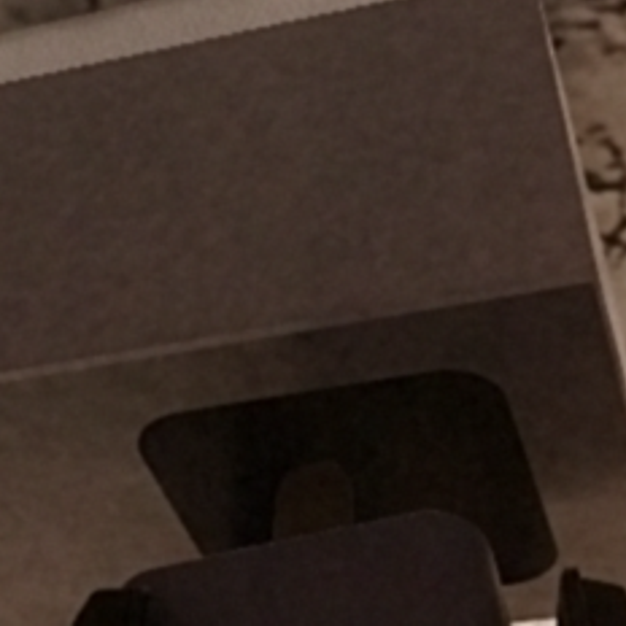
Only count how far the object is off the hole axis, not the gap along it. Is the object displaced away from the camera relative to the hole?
No
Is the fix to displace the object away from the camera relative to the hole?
Yes
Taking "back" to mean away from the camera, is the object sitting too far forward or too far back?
too far forward
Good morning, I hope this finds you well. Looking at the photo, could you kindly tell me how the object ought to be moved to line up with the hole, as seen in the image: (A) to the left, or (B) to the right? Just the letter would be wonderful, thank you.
B
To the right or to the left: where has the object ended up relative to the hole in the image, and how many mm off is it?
To the left, 2 mm
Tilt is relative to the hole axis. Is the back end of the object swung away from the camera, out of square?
No
